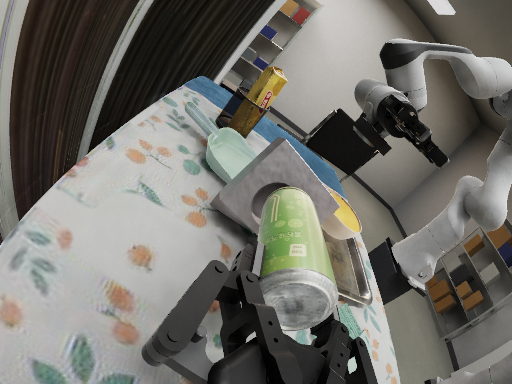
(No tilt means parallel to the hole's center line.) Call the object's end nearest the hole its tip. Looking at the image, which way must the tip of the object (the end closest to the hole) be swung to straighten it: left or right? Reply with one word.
left
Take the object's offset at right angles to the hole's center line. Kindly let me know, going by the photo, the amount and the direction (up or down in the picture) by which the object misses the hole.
Up, 3.7 mm
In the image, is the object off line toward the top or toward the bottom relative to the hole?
Toward the top
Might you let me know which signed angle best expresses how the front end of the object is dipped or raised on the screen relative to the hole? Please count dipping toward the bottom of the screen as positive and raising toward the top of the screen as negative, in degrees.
-3°
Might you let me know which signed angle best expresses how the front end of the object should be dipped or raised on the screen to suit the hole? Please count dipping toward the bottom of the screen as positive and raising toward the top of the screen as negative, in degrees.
+3°
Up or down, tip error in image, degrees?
Up 3°
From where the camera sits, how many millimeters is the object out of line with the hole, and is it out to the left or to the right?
9.7 mm, to the right
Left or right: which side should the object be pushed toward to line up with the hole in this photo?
left
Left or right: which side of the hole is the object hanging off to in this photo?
right
